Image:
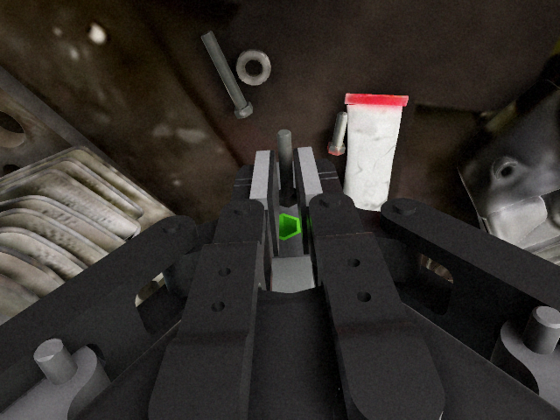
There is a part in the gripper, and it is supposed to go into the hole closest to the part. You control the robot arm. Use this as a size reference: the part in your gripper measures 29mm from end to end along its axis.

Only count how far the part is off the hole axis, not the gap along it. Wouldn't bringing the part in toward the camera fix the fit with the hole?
No
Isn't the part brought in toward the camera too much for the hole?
Yes
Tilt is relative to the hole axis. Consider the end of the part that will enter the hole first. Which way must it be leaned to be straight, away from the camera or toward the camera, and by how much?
Away from the camera, 6.1°
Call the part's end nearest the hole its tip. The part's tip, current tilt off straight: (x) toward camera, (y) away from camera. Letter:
x
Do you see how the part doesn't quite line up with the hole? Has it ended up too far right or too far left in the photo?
It's ended up too far right.
